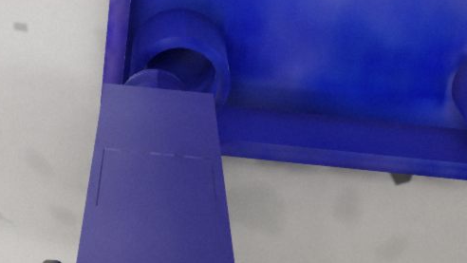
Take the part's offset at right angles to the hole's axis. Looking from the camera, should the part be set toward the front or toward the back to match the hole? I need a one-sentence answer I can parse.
It should be set toward the back.
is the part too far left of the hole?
yes
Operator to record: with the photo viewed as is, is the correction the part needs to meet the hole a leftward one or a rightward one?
Rightward
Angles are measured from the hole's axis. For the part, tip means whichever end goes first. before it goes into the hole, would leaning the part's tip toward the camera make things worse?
no
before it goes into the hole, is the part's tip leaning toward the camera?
no
